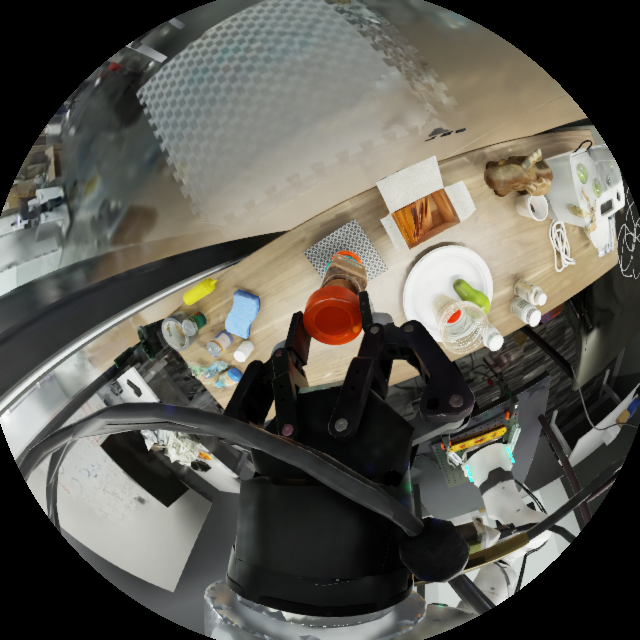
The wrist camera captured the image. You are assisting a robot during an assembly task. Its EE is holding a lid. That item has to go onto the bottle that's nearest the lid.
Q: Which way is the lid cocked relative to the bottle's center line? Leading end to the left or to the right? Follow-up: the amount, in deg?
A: Left, 3°

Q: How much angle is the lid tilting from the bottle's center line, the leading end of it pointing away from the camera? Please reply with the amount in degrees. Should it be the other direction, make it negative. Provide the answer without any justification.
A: -10
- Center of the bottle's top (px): (340, 297)
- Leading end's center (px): (334, 311)
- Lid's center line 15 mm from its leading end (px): (333, 322)
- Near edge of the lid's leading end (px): (340, 285)
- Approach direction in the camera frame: [0.14, -0.41, 0.90]
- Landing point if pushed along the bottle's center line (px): (337, 296)
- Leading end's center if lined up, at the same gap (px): (337, 311)
